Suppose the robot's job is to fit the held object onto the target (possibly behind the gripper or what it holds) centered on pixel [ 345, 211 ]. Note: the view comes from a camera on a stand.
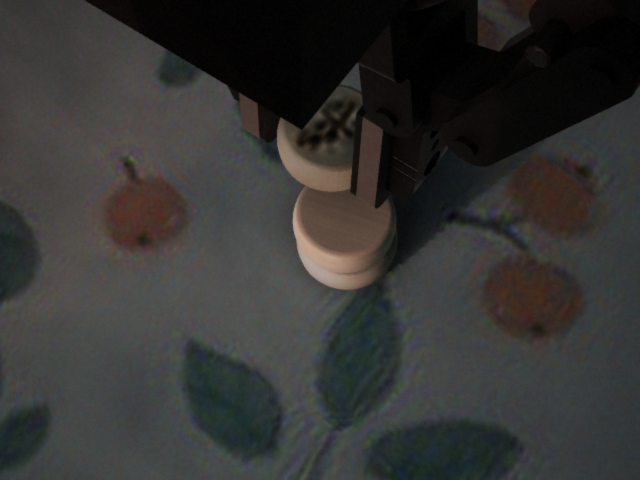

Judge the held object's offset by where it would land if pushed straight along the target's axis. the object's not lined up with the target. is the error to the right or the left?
to the left
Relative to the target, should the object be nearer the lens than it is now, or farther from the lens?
Nearer
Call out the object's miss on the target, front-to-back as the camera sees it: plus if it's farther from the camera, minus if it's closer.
+9.0 mm
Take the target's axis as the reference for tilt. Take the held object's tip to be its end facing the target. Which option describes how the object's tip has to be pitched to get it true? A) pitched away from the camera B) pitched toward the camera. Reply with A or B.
A
